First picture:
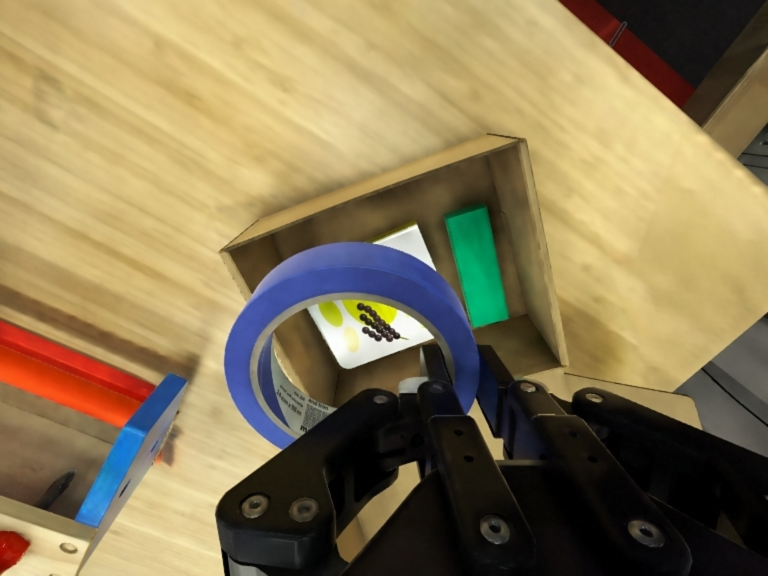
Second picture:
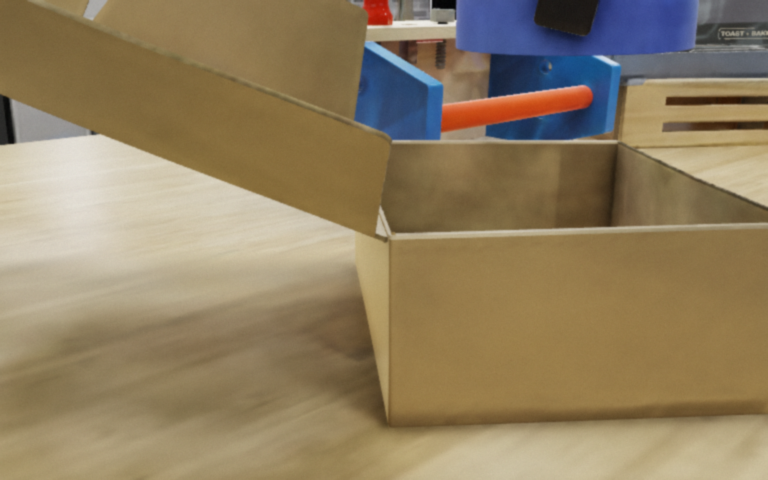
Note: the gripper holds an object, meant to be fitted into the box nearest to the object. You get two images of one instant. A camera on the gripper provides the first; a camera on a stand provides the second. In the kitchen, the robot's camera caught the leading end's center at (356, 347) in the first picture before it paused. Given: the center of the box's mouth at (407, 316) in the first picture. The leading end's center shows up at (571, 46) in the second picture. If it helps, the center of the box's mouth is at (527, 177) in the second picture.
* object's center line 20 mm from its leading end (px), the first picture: (353, 375)
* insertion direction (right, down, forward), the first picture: [0.00, -0.41, 0.91]
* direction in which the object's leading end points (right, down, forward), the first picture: [0.00, -0.45, 0.89]
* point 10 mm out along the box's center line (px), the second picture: (528, 155)
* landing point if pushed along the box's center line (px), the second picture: (560, 167)
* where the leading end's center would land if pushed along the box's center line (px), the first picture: (362, 296)
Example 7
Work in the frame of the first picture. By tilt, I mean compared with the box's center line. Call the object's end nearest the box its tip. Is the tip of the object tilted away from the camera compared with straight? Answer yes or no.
no
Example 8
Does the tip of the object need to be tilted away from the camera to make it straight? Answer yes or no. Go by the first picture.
yes
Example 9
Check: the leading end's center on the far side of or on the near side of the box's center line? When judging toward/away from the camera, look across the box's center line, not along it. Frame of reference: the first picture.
near side
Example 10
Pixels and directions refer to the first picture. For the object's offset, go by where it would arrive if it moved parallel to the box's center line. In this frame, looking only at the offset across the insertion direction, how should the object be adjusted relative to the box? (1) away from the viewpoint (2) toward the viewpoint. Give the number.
1
